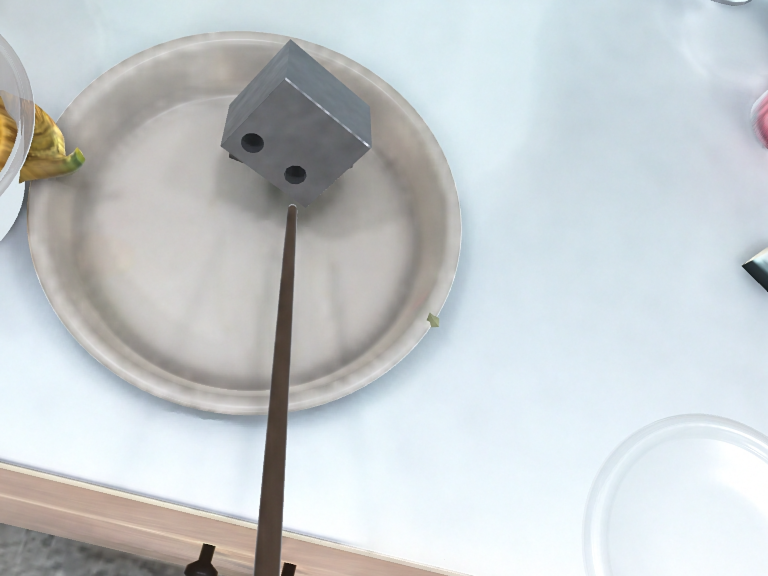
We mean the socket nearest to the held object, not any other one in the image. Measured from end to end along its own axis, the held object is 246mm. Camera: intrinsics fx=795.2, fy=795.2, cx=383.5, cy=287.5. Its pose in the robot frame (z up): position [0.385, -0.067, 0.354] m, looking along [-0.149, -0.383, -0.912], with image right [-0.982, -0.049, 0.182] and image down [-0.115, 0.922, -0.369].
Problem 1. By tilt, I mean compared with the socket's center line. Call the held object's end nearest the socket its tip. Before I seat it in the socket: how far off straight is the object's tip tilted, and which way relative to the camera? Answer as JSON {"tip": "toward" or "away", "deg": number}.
{"tip": "toward", "deg": 3}

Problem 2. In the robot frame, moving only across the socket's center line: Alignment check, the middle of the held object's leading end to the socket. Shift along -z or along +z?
+z

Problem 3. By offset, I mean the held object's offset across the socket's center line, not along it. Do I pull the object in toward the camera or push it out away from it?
Pull it in toward the camera, 1.9 mm.

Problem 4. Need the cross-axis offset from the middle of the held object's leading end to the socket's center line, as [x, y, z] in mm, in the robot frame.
[0.1, -0.8, 1.7]

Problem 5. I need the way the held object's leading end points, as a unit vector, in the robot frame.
[0.01, -0.92, -0.39]
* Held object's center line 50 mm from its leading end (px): (286, 293)
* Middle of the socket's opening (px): (295, 174)

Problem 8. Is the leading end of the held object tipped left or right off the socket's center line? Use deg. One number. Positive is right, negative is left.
-1

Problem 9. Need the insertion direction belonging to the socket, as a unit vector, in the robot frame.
[0.00, -0.90, -0.44]
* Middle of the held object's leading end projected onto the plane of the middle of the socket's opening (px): (294, 178)
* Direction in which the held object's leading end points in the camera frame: [-0.04, -0.71, 0.71]
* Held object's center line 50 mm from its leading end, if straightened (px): (285, 288)
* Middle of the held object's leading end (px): (292, 207)

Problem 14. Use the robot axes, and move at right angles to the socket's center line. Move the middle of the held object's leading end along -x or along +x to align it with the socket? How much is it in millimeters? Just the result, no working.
+x, 0.1 mm
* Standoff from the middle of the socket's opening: 20.7 mm
